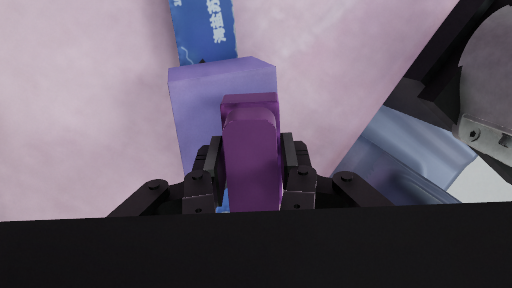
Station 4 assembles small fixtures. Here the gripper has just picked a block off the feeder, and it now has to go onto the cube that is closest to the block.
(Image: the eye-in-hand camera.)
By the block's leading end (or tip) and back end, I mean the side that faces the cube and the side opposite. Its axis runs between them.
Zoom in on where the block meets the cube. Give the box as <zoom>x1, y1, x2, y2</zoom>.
<zoom>140, 0, 380, 240</zoom>
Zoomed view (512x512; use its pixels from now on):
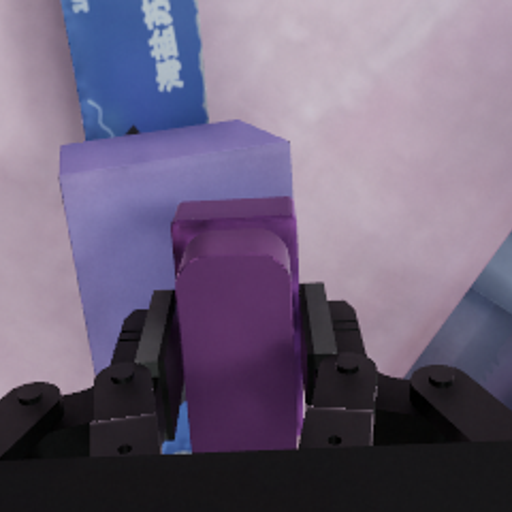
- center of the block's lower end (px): (242, 308)
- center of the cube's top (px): (191, 268)
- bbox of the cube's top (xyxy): [56, 140, 307, 390]
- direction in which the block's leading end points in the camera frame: [0.02, -0.39, 0.92]
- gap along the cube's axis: 30 mm
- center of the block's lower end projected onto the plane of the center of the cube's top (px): (220, 277)
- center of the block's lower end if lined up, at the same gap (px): (210, 298)
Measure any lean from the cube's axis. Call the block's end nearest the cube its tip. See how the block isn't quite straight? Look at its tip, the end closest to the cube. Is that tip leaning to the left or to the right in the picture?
Right
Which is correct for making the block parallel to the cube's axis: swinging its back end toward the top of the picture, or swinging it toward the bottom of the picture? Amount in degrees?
up, 4°
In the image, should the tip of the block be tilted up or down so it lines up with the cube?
down
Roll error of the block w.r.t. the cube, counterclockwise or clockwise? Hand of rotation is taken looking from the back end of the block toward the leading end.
clockwise
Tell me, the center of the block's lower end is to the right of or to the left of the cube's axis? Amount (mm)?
right, 9 mm
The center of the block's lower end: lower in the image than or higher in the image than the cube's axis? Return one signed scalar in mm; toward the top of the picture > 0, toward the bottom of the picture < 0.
-4
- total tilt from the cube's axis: 15°
